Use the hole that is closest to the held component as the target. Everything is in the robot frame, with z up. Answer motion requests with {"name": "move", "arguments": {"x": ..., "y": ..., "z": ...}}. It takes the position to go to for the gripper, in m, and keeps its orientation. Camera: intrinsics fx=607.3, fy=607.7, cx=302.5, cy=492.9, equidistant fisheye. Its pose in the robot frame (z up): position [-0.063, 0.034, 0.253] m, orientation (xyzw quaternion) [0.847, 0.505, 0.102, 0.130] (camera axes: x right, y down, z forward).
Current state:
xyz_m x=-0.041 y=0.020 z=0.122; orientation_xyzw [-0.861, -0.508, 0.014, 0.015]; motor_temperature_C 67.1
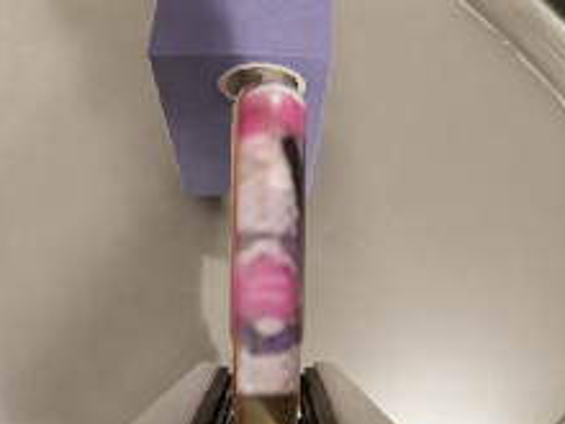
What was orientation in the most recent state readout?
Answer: [-0.861, -0.508, 0.014, 0.015]
